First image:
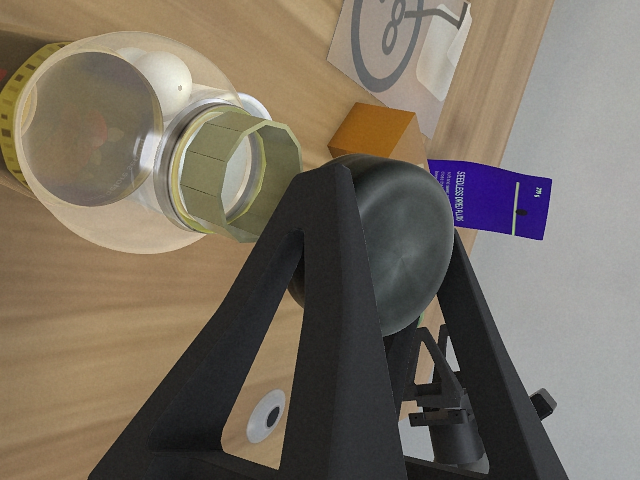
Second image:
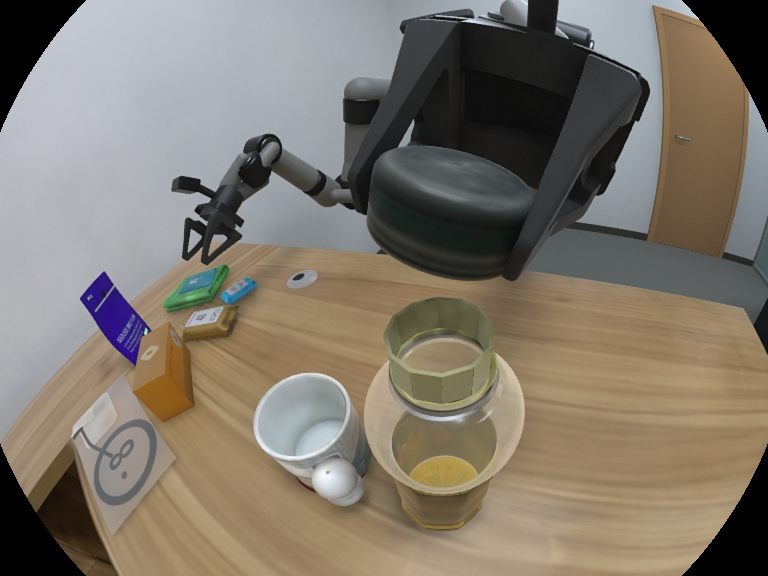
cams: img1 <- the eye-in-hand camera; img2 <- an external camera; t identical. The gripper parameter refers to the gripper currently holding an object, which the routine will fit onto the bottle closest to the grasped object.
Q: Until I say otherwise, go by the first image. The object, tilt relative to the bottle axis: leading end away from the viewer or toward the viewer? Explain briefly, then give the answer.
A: Leading end at [348, 237]
10 mm back along its center line: [376, 247]
If it were straight, that would be at [383, 249]
The difference has a component of 5.6 px toward the viewer
At about 1.77 px/mm, that's 5.6 / 1.77 = 3.2 mm
Its rear end leans asin(3.2 / 10) = 19° that way, so its leading end points away from the viewer
Answer: Away

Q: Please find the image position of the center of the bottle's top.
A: [264, 183]

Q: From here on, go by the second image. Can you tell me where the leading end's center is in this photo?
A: [444, 230]

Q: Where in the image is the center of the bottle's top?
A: [439, 331]

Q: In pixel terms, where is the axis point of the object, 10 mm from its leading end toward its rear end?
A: [453, 196]

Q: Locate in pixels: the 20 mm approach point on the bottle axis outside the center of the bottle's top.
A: [435, 278]

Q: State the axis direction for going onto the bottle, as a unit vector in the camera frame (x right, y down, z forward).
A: [0.17, 0.81, 0.56]

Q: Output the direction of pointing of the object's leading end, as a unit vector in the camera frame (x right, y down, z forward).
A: [-0.11, 0.72, 0.68]

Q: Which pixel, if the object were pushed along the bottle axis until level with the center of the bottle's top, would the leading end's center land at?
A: [449, 318]

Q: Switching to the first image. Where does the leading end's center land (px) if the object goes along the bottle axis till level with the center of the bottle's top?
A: [254, 205]

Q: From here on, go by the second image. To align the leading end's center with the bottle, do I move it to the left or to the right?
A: Left

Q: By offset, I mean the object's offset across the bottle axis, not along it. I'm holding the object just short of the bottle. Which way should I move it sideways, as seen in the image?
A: Left.

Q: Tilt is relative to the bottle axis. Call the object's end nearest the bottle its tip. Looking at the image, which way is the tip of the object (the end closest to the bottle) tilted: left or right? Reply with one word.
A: left

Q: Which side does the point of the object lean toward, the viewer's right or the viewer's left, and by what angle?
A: The viewer's left, 17°
